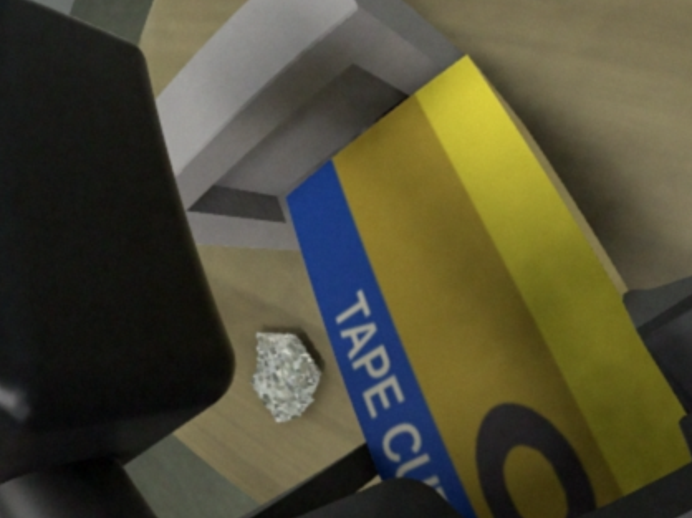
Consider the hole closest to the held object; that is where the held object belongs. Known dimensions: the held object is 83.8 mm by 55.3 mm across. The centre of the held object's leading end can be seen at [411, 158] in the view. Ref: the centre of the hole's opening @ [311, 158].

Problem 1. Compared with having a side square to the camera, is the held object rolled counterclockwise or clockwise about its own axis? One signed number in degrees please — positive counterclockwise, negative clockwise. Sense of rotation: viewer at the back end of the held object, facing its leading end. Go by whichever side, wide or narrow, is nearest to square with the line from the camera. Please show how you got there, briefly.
Across its leading end, its midline runs from [332, 218] to [499, 94]
Square to the camera, that would run from [315, 206] to [508, 113]
So it's rolled about 18° counterclockwise
=> 18

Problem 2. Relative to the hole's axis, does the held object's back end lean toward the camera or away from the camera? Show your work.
If it were straight, the held object would be seen about 66° from end-on
It's seen about 53° from end-on
Its back end leans 66 - 53 = 13° toward the camera, so its leading end points away from the camera
=> toward

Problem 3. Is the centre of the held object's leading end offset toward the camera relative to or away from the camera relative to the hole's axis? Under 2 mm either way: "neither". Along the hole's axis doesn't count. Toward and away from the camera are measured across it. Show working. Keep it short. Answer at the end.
Leading end at [411, 158], hole at [311, 158]
Gap along the axis ≈ 10.1 mm
Pushed straight in, it lands at [401, 137]
Its miss has a component of 17.0 px away from the camera
Scale that way ≈ 1.22 px/mm
Offset = 17.0 / 1.22 = 13.9 mm
=> away

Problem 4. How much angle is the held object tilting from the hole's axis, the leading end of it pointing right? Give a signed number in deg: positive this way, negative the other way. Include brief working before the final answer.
Leading end at [411, 158]
50 mm back along its center line: [462, 265]
If it were straight, that would be at [466, 274]
The difference has a component of 2.7 px left
At about 2.86 px/mm, that's 2.7 / 2.86 = 0.9 mm
Its back end leans asin(0.9 / 50) = 1° that way, so its leading end points right
=> 1

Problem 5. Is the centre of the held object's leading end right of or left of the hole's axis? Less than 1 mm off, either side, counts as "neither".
right

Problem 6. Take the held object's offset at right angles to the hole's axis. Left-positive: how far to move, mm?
34.3 mm

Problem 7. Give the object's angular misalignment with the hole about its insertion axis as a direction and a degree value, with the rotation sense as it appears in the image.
clockwise 3 deg

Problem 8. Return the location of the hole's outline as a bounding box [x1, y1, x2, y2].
[185, 62, 438, 223]

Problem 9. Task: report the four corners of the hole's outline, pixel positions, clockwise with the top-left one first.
[185, 211], [353, 62], [438, 112], [286, 223]

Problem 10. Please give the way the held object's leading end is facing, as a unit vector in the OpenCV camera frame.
[-0.40, -0.81, 0.44]
